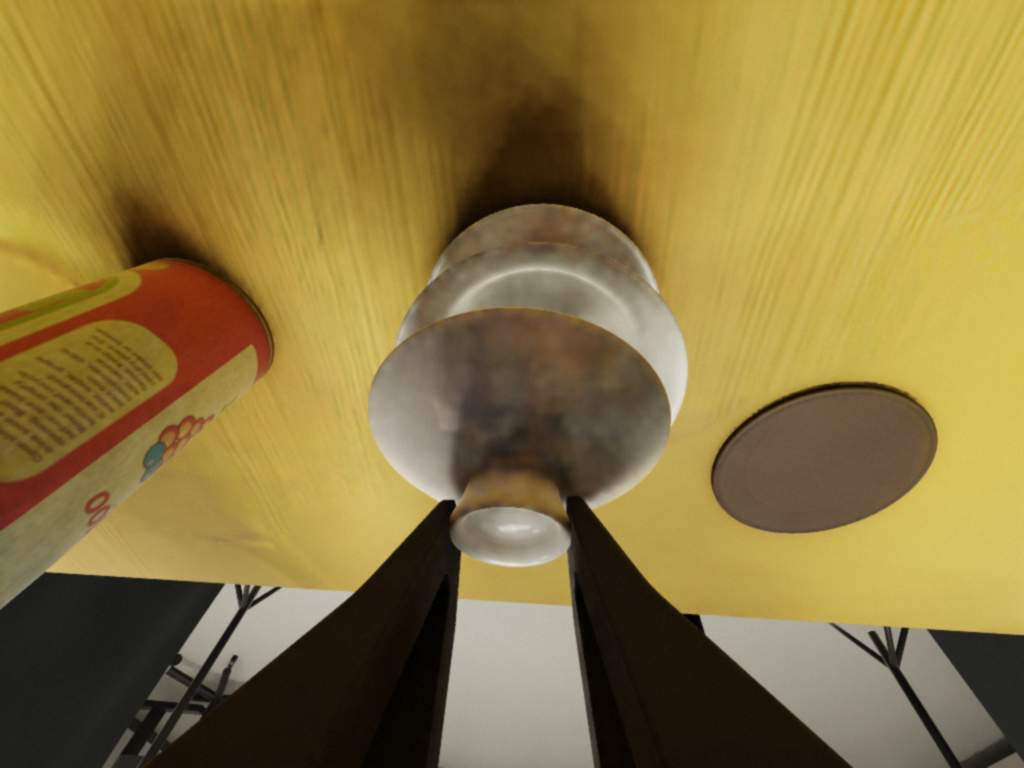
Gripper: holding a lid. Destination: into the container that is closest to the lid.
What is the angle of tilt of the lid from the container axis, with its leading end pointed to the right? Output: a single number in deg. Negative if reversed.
-2
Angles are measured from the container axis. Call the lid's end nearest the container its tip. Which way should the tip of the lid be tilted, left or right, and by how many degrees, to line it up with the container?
Right, 2 degrees
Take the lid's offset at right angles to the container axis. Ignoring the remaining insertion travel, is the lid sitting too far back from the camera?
No.
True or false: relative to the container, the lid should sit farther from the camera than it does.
True
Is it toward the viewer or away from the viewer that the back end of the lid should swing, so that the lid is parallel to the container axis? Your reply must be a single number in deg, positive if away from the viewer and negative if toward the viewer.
-8
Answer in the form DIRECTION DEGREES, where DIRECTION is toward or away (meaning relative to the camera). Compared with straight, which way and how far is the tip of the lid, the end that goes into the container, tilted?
toward 8
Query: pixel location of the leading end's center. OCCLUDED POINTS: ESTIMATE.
[516, 433]
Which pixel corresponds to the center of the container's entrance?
[536, 391]
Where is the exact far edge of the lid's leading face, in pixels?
[511, 512]
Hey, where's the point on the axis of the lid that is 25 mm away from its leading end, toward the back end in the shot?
[510, 522]
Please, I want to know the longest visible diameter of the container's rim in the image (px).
275 px
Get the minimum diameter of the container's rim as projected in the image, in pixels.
227 px
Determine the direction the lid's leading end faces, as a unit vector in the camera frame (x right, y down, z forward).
[0.06, -0.66, 0.75]
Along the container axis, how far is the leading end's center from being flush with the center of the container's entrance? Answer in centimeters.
2.2 cm
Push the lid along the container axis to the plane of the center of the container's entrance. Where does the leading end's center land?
[522, 385]
